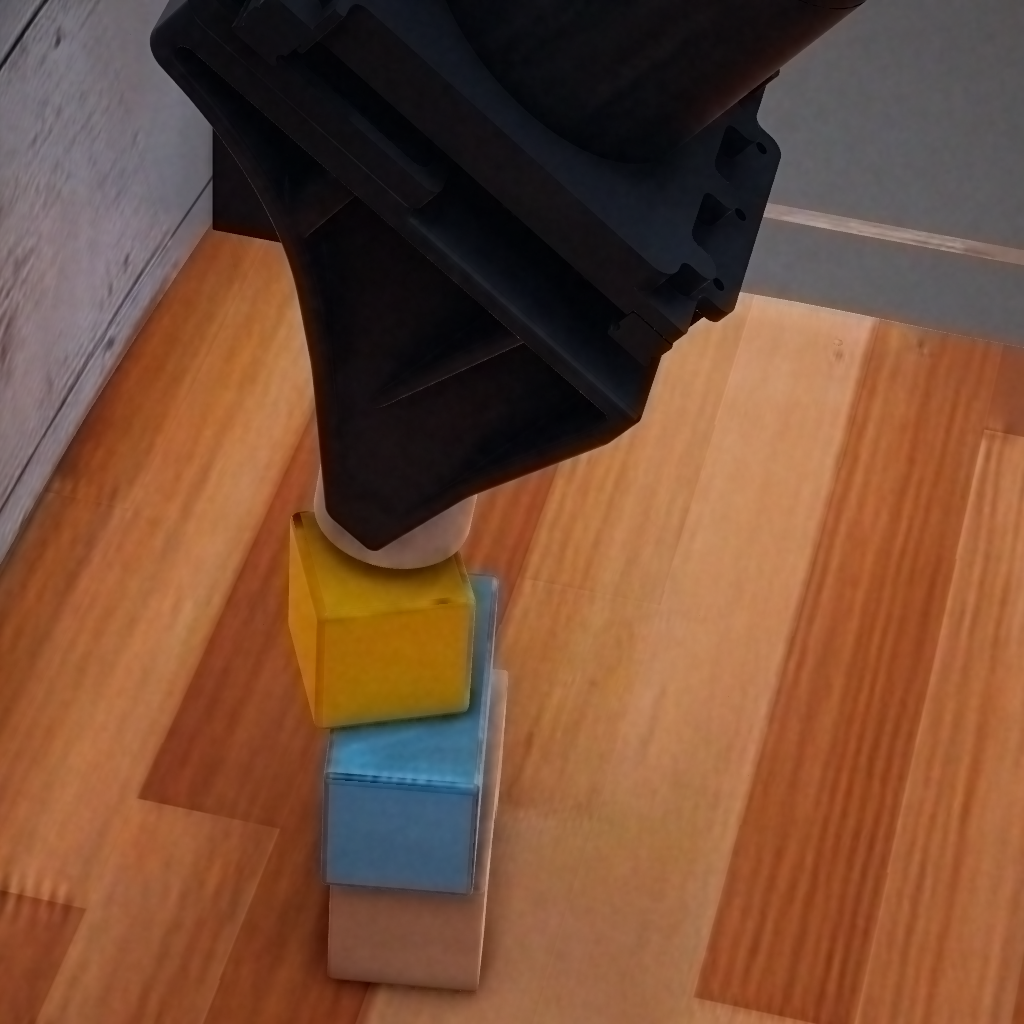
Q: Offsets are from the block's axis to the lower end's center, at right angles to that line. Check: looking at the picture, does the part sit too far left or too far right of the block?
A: Too far right
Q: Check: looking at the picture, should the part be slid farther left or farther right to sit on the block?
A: Farther left
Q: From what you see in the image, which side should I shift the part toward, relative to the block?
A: The left
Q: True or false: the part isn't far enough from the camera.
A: False
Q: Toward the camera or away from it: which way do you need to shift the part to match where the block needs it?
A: Toward
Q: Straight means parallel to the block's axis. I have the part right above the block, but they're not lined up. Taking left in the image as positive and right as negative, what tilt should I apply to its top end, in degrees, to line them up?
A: 6.4°
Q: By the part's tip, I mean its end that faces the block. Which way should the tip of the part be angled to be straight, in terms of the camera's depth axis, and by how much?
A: Toward the camera, 1.5°
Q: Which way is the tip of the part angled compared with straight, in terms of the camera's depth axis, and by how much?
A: Away from the camera, 1.5°
